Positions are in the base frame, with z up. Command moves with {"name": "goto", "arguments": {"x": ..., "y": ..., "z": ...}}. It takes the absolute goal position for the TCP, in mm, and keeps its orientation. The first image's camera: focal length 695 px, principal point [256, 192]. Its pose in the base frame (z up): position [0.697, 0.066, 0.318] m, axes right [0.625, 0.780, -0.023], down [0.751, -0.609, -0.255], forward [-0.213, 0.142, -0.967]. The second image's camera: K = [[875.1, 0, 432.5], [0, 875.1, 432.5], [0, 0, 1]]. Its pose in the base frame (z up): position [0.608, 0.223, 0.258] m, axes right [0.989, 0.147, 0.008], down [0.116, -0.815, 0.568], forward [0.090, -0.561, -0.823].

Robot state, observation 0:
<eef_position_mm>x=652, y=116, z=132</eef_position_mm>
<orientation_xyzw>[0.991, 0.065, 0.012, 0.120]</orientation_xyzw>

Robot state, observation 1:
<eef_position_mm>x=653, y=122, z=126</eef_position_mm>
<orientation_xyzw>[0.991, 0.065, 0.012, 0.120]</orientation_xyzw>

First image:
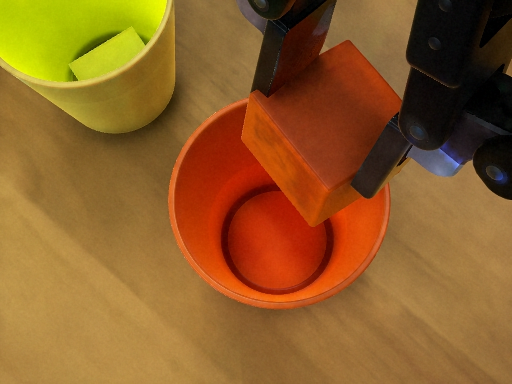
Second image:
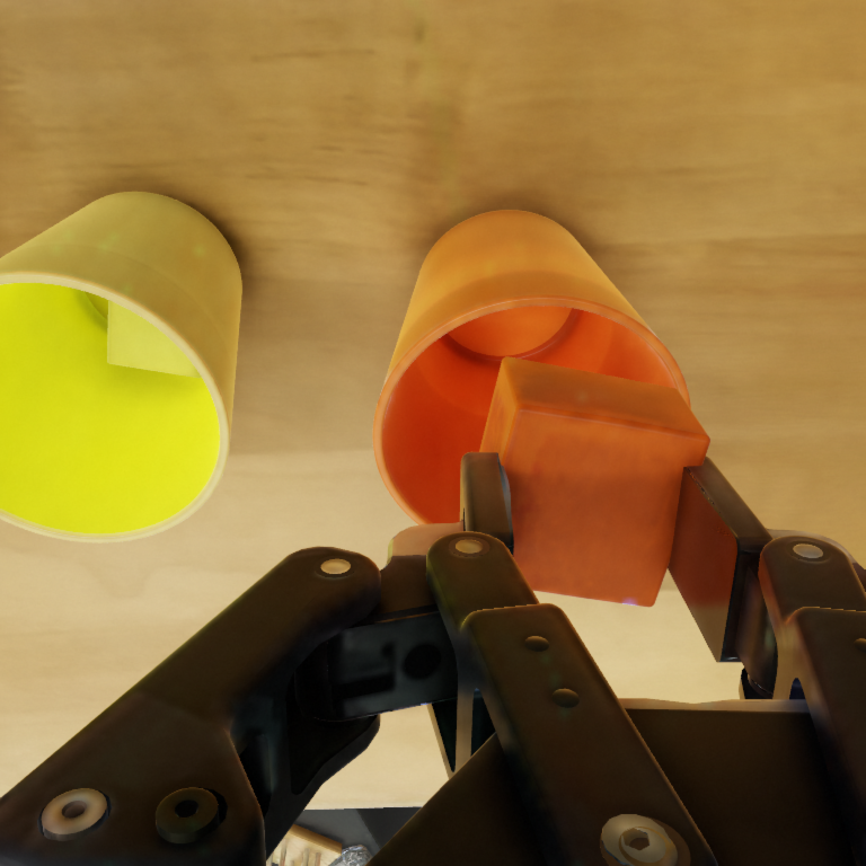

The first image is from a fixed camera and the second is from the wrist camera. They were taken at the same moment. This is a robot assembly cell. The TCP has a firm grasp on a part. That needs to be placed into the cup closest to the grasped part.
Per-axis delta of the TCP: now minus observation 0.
x=1, y=6, z=-6

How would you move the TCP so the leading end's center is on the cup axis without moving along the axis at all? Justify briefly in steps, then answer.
Now at x=653, y=122, z=126
Move by x=-2, y=-15, z=0
x: 653 - 2 = 651
y: 122 - 15 = 107
z: 126 + 0 = 126
=> {"name": "goto", "arguments": {"x": 651, "y": 107, "z": 126}}
